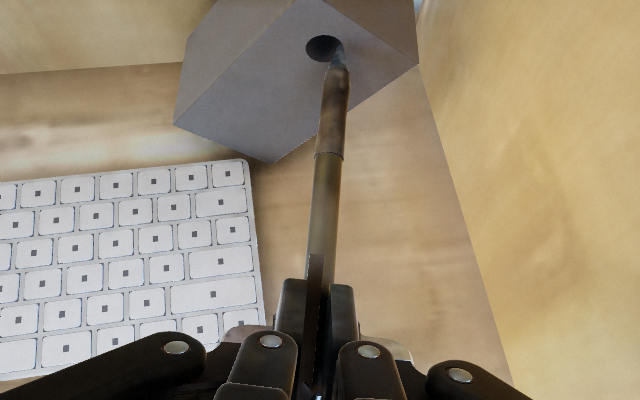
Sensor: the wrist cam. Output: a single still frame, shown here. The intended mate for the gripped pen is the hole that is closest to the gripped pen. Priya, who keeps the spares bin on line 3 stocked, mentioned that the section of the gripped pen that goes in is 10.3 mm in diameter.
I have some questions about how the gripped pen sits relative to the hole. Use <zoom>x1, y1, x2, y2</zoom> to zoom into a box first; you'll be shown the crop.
<zoom>270, 10, 430, 170</zoom>
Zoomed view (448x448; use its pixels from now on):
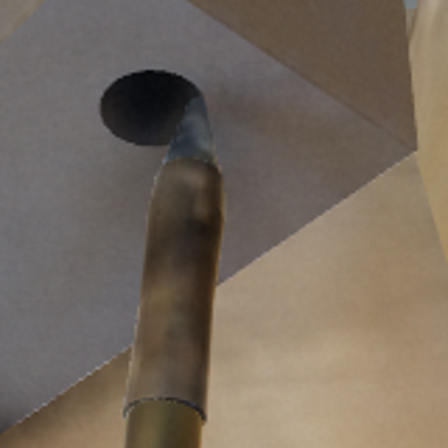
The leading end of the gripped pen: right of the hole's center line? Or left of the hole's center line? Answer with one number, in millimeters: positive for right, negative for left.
6
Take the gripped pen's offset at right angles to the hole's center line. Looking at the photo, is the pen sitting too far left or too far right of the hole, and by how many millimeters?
Too far right, 6 mm
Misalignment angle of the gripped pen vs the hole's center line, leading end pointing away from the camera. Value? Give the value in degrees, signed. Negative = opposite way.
-2
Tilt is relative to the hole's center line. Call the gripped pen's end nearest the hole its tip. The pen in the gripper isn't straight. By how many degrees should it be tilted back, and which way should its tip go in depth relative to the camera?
2°, tip away from the camera
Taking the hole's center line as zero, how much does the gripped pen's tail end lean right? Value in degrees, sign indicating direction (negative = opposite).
-4
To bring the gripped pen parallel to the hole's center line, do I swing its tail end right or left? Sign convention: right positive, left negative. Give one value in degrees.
4
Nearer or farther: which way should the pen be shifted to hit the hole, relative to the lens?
Farther
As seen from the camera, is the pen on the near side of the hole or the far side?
near
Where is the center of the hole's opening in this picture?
[152, 109]
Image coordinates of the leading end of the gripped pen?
[197, 102]
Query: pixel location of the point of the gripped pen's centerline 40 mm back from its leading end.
[174, 350]
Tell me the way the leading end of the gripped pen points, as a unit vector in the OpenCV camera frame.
[0.09, -0.91, 0.41]
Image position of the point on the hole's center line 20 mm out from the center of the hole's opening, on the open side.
[151, 222]
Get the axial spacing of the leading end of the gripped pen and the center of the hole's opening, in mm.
2 mm
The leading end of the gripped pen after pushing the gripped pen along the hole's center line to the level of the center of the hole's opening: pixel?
[197, 91]
